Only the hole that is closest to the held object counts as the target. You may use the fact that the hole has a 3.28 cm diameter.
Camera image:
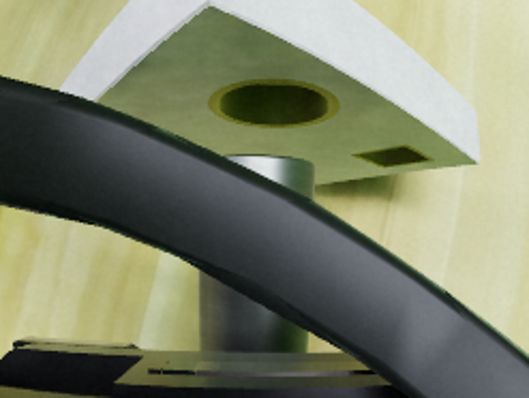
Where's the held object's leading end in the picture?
(257, 162)
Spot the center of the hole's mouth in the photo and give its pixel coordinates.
(273, 106)
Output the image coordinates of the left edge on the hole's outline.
(218, 106)
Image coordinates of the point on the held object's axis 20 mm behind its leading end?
(256, 233)
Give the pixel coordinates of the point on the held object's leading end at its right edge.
(315, 164)
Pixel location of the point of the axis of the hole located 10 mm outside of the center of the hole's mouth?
(273, 138)
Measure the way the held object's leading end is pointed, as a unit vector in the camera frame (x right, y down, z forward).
[0.03, -0.99, -0.15]
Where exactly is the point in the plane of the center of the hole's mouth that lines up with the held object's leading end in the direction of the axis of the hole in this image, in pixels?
(259, 102)
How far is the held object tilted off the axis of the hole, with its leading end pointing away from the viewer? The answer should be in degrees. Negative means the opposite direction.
-8
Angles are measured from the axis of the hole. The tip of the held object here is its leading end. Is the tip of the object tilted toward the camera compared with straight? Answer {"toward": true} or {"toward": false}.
{"toward": true}
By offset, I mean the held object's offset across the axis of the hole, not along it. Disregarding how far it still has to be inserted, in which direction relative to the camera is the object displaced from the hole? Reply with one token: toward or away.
toward
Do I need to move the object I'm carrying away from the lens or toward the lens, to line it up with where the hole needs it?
I need to move it away from the lens.
